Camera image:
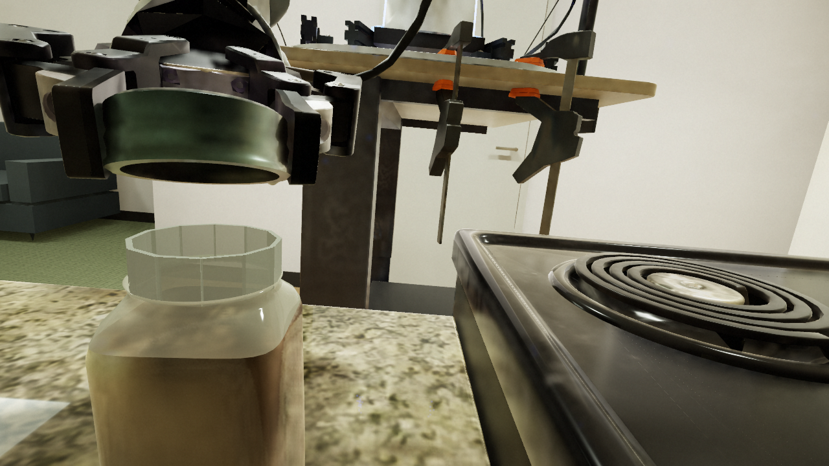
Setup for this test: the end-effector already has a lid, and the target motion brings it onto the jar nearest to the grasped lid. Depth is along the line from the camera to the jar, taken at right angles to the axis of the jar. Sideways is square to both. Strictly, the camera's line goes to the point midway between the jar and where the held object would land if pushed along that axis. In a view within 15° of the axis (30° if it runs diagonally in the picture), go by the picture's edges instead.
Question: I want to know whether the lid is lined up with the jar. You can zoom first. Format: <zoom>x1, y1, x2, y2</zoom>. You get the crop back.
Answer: <zoom>70, 60, 340, 330</zoom>
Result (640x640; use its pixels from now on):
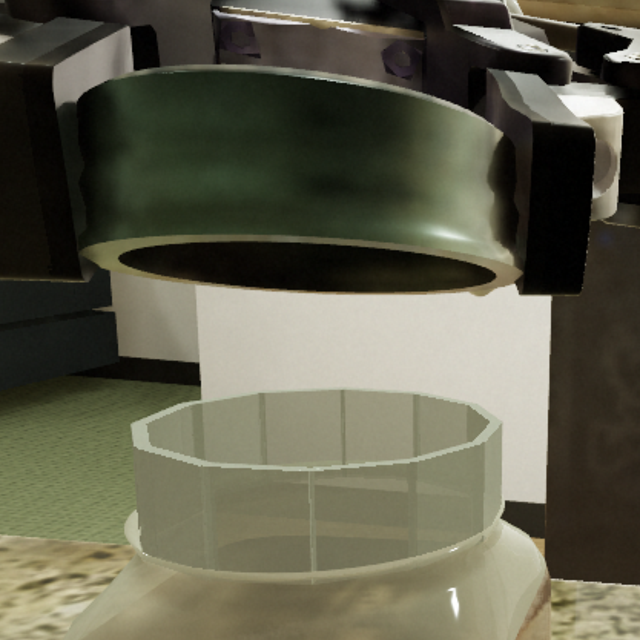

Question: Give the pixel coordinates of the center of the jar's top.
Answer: (329, 422)

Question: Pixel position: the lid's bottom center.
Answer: (323, 272)

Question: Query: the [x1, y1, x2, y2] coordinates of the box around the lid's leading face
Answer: [79, 237, 524, 296]

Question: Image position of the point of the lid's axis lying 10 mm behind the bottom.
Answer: (321, 185)

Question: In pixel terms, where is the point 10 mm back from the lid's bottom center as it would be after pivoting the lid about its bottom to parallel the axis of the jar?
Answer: (321, 183)

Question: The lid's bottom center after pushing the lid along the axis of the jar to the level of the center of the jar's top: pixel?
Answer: (327, 423)

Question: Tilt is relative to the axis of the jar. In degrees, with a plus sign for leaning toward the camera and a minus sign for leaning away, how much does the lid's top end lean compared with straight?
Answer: -14°

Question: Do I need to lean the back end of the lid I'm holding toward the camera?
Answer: Yes.

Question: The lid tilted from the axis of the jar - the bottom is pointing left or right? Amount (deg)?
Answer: 0°
